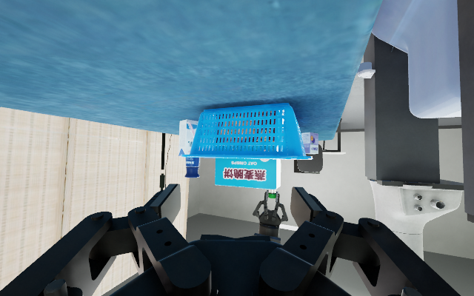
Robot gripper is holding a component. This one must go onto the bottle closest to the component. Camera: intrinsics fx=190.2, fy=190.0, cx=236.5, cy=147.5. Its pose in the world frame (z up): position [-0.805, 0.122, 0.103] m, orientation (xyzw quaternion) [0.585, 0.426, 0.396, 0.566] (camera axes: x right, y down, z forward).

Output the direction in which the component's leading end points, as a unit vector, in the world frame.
[-0.08, 0.07, -0.99]

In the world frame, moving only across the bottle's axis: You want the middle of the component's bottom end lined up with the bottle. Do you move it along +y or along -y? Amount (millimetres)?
Can't tell exactly from this view: somewhere between 3.0 mm -y and 13.0 mm +y. A closer look or another angle would help.

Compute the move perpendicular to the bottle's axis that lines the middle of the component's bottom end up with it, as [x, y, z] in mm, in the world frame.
[-2.5, 0.2, 0.0]

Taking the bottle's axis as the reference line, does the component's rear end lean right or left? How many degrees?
Hard to tell from this view: somewhere between 21.0 degrees left and 9.0 degrees right. I'd look again from closer, or from another side.

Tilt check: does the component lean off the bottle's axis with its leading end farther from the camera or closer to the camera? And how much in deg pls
Can't tell exactly from this view: somewhere between 28.0 degrees closer and 2.0 degrees farther. A closer look or another angle would help.

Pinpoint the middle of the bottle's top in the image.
[272, 192]

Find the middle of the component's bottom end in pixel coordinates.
[272, 193]

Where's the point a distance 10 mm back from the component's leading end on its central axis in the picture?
[272, 195]

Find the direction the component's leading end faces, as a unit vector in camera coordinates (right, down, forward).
[0.06, -1.00, -0.05]

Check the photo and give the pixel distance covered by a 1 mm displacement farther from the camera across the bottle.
0.0

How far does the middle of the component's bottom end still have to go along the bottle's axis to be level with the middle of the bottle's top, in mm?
Unclear from this far: roughly 0 to 66 mm. A closer look would settle it.

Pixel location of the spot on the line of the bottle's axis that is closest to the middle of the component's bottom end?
[272, 193]

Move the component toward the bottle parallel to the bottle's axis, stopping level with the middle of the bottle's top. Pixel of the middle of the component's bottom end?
[272, 192]
